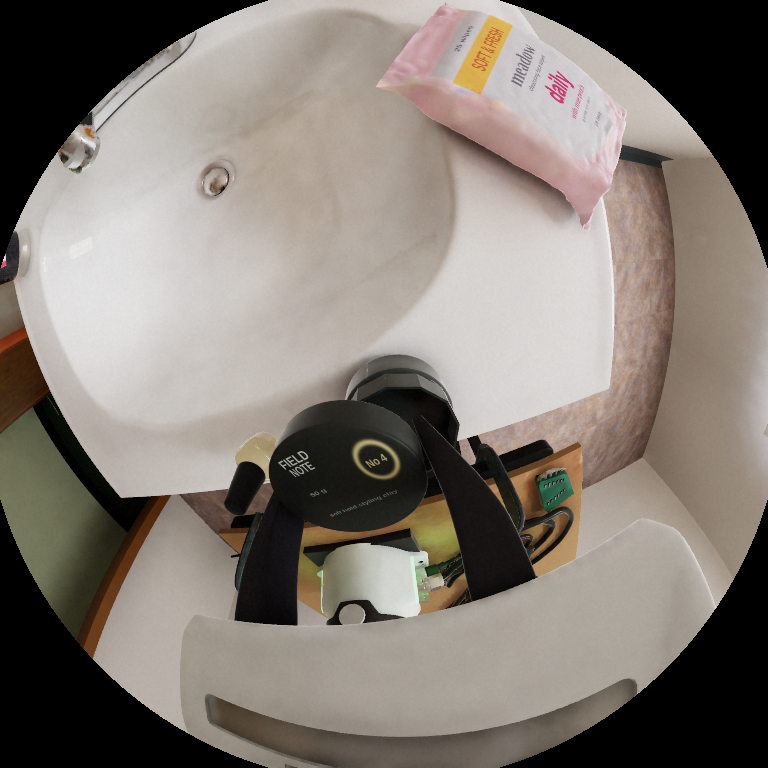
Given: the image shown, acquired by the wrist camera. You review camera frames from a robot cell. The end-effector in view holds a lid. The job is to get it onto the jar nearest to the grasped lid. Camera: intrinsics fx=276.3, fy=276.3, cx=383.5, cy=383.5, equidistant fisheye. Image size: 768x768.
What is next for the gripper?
Move the lid 27.1 mm right and 1.1 mm towards the camera. Then guide it straight on.
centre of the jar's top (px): (400, 439)
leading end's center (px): (349, 461)
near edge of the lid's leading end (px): (344, 398)
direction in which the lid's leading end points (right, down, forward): [-0.03, -0.45, 0.89]
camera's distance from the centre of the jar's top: 15.3 cm
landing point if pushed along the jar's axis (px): (351, 441)
